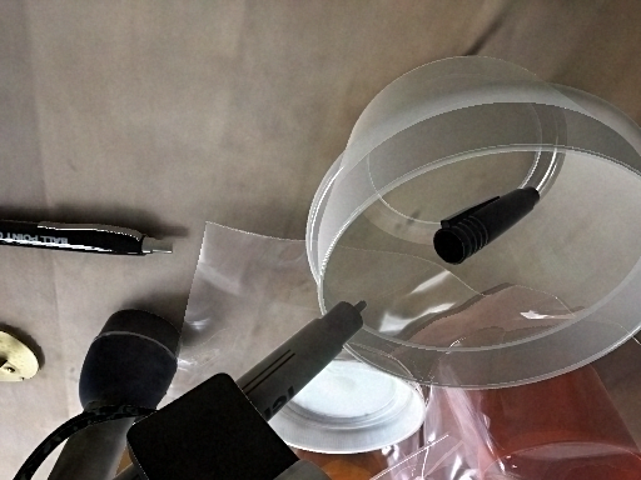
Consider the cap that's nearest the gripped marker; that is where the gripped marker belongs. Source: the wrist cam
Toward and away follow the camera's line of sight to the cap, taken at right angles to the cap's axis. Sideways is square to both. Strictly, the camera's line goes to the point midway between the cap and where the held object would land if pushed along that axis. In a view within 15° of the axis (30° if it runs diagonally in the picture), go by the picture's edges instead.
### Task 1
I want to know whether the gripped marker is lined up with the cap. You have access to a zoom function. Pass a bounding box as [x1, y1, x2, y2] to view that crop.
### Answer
[220, 170, 530, 480]
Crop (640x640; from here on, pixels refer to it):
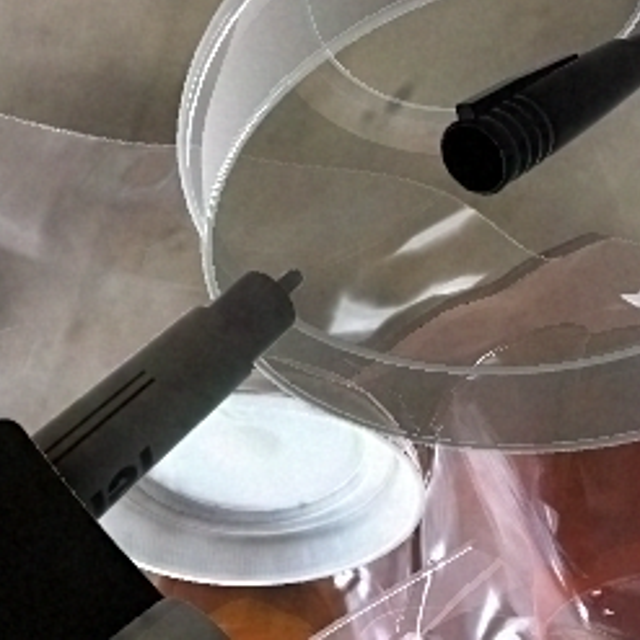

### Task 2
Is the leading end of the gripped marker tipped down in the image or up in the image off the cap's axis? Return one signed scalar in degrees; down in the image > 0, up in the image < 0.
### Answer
-7

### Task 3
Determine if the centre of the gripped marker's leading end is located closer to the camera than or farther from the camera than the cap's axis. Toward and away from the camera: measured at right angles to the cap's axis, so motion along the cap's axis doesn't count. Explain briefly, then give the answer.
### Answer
Leading end at [299, 273], cap at [472, 158]
Gap along the axis ≈ 35.7 mm
Pushed straight in, it lands at [462, 171]
Its miss has a component of 15.6 px farther from the camera
Scale that way ≈ 4.83 px/mm
Offset = 15.6 / 4.83 = 3.2 mm
Answer: farther

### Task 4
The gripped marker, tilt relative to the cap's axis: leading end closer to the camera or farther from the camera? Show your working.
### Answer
If it were straight, the gripped marker would be seen about 56° from end-on
It's seen about 52° from end-on
Its rear end leans 56 - 52 = 4° closer to the camera, so its leading end points farther from the camera
Answer: farther

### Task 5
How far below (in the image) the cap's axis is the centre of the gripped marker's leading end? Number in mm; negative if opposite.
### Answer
0.7

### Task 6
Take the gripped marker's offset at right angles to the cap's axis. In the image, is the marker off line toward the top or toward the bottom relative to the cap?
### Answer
Toward the bottom
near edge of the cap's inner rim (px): [496, 144]
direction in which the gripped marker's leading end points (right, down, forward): [0.65, -0.43, 0.62]
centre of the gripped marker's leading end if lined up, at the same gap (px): [308, 261]
